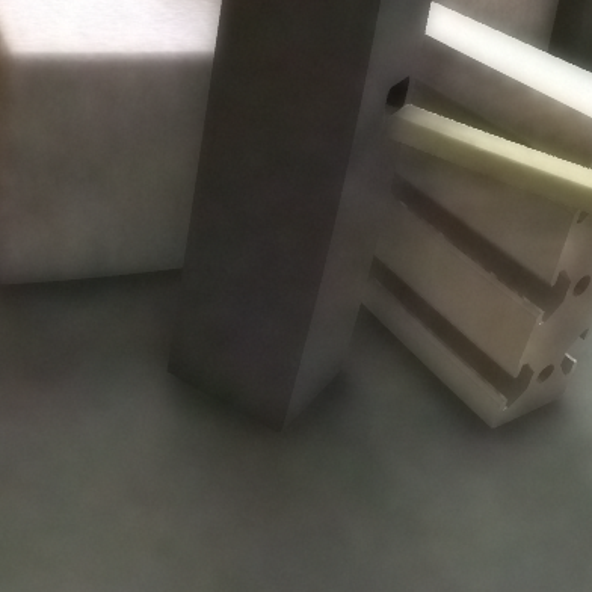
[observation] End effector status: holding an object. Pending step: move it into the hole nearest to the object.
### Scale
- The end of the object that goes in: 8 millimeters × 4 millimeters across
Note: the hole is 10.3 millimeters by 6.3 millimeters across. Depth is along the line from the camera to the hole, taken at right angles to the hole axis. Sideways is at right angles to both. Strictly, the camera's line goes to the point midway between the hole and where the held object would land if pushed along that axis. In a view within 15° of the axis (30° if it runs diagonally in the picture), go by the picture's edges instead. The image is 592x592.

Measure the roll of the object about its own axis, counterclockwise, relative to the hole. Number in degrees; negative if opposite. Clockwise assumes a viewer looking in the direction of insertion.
+1
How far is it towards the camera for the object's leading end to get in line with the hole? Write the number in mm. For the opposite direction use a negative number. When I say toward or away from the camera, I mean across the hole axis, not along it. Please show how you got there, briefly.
Leading end at x=394, y=118, hole at x=396, y=98
Gap along the axis ≈ 2.8 mm
Pushed straight in, it lands at x=379, y=113
Its miss has a component of 11.1 px closer to the camera
Scale that way ≈ 1.77 px/mm
Offset = 11.1 / 1.77 = 6.3 mm
Answer: -6.3
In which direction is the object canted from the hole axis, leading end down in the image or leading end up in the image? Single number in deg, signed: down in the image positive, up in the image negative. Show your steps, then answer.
Leading end at x=394, y=118
30 mm back along its center line: x=565, y=182
If it were straight, that would be at x=568, y=172
The difference has a component of 10.5 px down in the image
At about 6.58 px/mm, that's 10.5 / 6.58 = 1.6 mm
Its back end leans asin(1.6 / 30) = 3° that way, so its leading end points up in the image
Answer: -3
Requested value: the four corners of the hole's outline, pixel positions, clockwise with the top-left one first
x=388, y=88, x=410, y=74, x=403, y=107, x=381, y=123
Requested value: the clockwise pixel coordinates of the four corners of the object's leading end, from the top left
x=387, y=114, x=406, y=101, x=401, y=122, x=381, y=136
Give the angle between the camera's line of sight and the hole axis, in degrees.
73 degrees
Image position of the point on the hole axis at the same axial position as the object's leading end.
x=411, y=102
